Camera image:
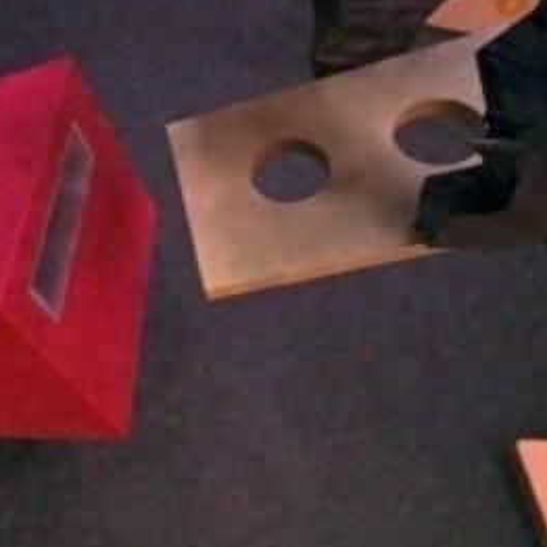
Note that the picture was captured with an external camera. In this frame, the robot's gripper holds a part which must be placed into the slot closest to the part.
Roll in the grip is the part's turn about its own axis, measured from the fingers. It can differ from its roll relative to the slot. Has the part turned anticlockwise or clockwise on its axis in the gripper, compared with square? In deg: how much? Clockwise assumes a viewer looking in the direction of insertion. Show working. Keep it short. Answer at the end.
Across its leading end, its midline runs from (167, 131) to (205, 296)
Square in the fingers, that would run from (171, 145) to (201, 284)
So it's rolled about 13° anticlockwise
Answer: anticlockwise, 13°
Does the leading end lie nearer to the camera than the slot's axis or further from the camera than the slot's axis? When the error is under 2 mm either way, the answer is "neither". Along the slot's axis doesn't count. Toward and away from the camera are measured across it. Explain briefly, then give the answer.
Leading end at (185, 207), slot at (66, 214)
Gap along the axis ≈ 20.5 mm
Pushed straight in, it lands at (69, 227)
Its miss has a component of 1.0 px further from the camera
Scale that way ≈ 2.64 px/mm
Offset = 1.0 / 2.64 = 0.4 mm
Answer: neither
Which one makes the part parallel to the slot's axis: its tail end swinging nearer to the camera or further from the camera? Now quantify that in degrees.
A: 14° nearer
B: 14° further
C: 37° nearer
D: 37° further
A
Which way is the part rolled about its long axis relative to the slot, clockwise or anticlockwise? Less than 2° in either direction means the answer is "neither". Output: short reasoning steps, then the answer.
Across its leading end, its midline runs from (167, 131) to (205, 296)
Matched to the slot, that would run from (171, 145) to (201, 284)
So it's rolled about 14° anticlockwise
Answer: anticlockwise
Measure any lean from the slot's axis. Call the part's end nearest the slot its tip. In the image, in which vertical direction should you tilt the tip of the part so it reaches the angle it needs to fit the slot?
Up
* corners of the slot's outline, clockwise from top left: (72, 126), (93, 159), (58, 316), (31, 285)
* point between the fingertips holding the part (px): (396, 145)
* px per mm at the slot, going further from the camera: 2.6
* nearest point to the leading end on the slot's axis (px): (181, 193)
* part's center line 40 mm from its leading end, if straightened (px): (499, 153)
